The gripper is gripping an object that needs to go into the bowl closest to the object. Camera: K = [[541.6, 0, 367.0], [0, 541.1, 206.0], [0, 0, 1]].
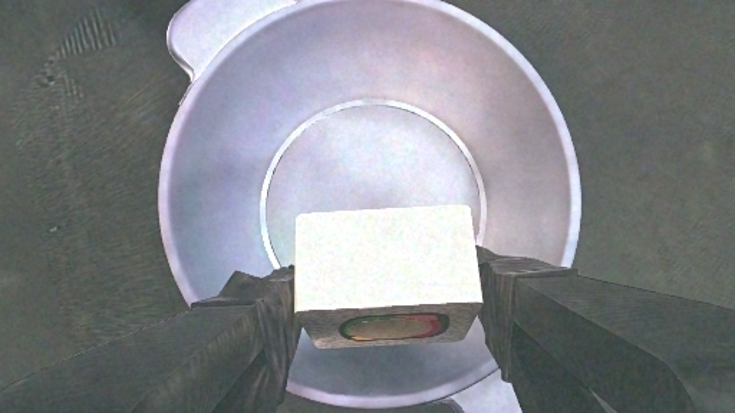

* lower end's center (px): (387, 305)
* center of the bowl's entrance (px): (368, 189)
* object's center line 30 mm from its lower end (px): (386, 266)
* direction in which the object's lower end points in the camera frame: [0.04, 0.44, 0.90]
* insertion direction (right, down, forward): [0.02, 0.11, 0.99]
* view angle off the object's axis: 15.6°
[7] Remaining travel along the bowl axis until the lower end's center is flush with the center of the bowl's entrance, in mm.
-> Unclear from nearly end-on: roughly 4 to 20 mm. A side view would help.
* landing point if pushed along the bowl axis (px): (387, 303)
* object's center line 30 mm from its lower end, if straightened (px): (389, 315)
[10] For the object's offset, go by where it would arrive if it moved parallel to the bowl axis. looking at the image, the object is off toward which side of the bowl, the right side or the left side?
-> the right side
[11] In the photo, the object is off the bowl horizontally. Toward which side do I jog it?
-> The left side
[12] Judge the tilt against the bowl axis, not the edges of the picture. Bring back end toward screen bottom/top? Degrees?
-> Toward screen bottom, 19.6°
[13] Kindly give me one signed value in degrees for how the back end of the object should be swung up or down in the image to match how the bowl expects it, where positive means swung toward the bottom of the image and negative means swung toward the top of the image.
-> +19.6°
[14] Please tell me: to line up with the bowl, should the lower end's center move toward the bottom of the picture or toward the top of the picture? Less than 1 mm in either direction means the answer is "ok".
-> up
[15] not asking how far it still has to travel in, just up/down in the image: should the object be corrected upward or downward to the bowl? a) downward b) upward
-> b
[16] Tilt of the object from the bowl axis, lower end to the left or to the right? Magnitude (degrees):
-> right, 1.1°
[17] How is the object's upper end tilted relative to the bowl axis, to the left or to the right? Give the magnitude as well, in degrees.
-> left, 1.1°
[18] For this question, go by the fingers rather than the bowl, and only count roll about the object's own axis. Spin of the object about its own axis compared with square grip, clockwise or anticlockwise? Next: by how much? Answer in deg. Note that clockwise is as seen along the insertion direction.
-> clockwise, 1.0°
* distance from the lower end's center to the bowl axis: 32.0 mm
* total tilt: 19.7°
